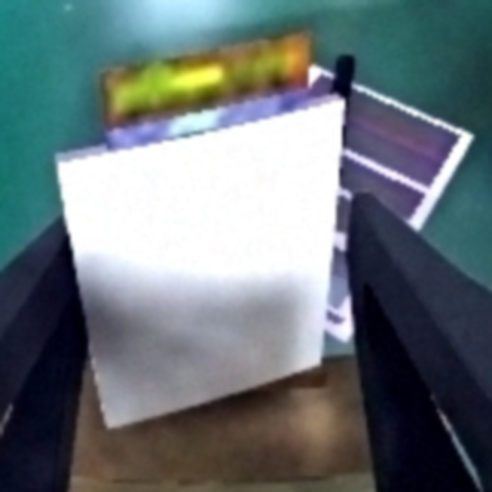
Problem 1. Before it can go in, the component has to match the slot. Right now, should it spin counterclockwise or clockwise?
clockwise

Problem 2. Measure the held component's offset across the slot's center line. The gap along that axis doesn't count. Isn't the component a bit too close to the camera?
Yes

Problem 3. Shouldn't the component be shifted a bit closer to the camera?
No

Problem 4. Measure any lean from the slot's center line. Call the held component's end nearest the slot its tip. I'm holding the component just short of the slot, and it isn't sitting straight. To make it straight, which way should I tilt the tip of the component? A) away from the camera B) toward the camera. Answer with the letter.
A

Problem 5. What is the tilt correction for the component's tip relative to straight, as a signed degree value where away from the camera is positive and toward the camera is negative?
+16°

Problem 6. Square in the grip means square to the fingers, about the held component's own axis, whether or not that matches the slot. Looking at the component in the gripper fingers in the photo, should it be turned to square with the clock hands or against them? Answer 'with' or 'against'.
with

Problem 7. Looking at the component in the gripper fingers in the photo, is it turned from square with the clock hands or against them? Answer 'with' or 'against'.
against

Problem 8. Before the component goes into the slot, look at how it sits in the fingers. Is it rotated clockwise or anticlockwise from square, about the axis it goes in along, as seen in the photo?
It's rotated anticlockwise from square.
